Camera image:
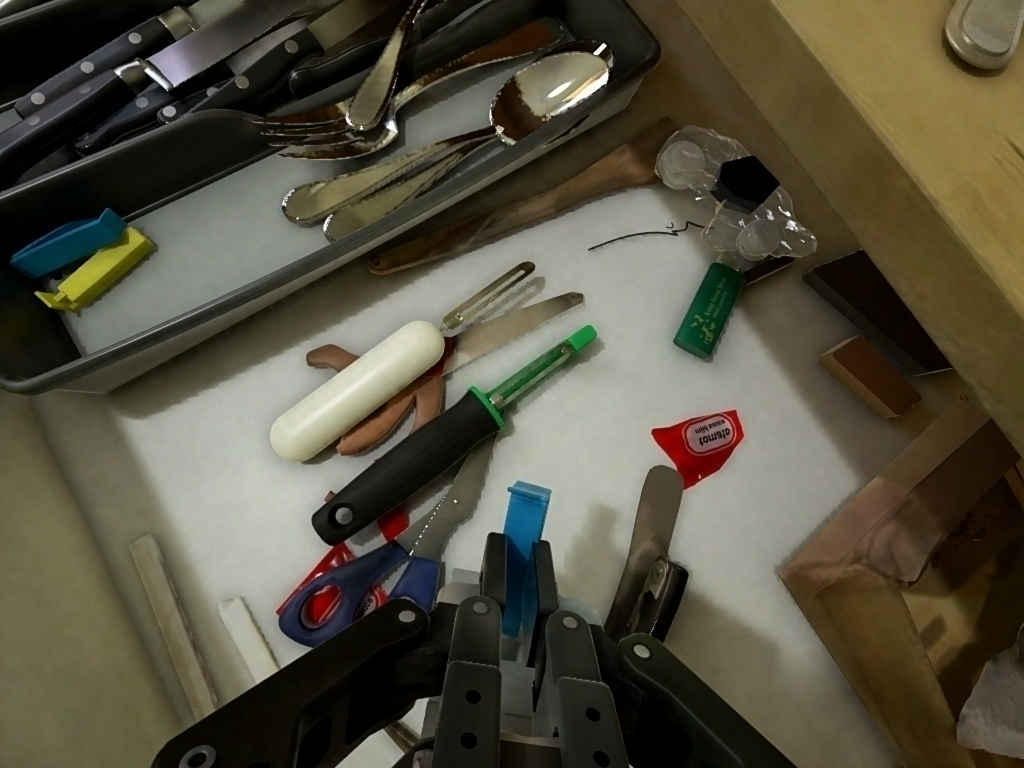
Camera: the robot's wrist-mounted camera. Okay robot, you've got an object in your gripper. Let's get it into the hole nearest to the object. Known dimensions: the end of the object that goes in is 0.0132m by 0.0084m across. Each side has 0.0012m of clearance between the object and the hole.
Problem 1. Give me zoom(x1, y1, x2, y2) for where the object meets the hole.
zoom(400, 480, 610, 690)
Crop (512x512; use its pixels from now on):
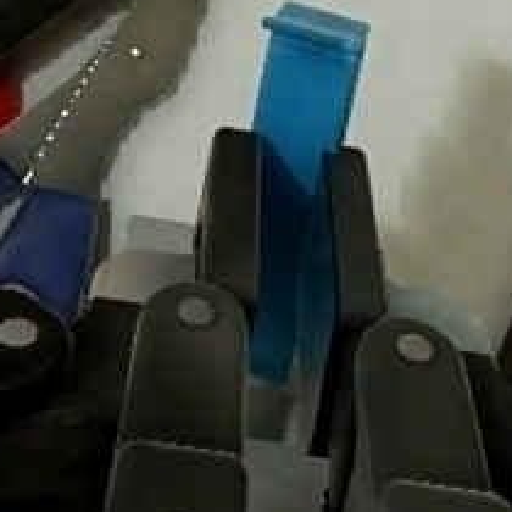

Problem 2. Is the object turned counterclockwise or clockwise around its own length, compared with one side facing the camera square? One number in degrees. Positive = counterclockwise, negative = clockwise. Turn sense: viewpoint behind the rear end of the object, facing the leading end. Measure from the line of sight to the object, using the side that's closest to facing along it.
-6

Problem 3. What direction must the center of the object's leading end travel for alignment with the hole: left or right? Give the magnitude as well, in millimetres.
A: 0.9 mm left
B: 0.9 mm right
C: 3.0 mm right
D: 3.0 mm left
B

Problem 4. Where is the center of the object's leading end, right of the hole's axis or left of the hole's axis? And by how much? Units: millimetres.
Left, 0.9 mm

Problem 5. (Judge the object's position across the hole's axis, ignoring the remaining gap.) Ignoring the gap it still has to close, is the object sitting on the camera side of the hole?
No

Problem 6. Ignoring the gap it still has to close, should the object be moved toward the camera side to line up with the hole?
Yes

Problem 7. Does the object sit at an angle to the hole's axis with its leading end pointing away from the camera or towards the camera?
Away

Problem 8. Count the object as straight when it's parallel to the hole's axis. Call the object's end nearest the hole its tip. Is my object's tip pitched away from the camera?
Yes.

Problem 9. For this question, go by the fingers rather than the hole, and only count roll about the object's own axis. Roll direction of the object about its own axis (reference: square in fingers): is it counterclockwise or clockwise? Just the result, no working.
Clockwise

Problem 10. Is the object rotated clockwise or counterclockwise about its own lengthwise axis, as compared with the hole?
Clockwise

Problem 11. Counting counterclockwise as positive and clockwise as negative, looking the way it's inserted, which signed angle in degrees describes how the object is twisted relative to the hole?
-14°

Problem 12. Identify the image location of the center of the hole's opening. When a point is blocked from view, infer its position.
[246, 410]

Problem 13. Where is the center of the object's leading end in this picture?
[251, 356]

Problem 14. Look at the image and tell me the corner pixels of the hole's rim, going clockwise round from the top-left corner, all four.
[197, 377], [295, 393], [297, 446], [193, 428]

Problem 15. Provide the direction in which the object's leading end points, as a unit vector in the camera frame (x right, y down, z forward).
[-0.18, 0.96, 0.22]

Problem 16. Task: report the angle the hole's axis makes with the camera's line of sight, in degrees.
52°

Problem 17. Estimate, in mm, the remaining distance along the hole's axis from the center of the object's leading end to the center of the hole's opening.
6.4 mm

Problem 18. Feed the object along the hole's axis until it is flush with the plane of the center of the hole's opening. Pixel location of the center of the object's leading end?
[243, 393]

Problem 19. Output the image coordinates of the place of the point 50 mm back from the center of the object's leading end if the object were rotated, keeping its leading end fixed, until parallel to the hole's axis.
[318, 56]
